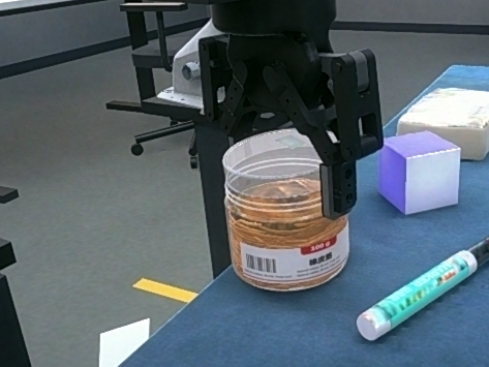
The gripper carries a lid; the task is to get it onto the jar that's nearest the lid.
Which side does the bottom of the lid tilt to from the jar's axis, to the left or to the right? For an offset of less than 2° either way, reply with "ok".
Right
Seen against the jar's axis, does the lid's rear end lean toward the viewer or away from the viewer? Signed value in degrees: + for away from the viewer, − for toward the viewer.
-2
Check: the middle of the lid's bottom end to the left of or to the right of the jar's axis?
Right
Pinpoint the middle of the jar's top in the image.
(285, 178)
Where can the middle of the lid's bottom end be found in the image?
(288, 170)
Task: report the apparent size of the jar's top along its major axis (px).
121
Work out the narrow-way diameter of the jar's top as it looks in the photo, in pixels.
46
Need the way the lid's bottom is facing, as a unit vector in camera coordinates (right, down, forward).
[0.09, 0.90, 0.42]
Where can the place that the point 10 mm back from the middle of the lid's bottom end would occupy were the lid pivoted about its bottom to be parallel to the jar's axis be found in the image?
(287, 156)
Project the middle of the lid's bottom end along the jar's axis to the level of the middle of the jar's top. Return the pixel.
(288, 177)
